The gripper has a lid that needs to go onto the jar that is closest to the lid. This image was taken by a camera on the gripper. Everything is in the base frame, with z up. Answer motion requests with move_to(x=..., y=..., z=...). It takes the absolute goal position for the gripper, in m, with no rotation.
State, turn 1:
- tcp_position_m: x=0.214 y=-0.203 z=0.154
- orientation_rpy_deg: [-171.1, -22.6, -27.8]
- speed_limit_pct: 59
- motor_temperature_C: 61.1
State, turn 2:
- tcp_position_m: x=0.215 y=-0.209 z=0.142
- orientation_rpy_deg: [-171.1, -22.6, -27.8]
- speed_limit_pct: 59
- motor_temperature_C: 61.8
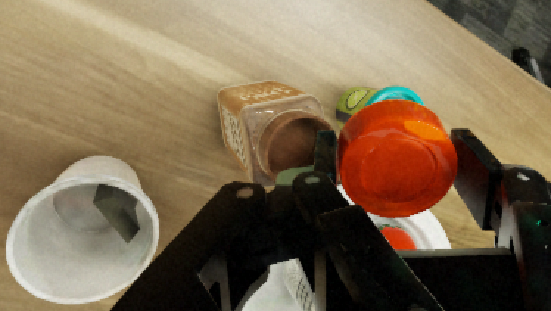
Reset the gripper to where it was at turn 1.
move_to(x=0.214, y=-0.203, z=0.154)
